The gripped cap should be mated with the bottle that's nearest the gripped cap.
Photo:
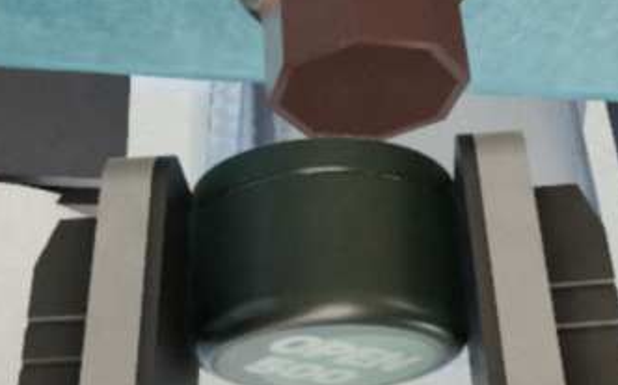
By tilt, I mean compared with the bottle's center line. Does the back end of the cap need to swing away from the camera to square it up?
No
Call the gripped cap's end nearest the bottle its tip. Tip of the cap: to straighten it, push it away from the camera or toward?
Away
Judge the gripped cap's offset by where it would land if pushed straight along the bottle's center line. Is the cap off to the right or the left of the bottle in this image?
The left
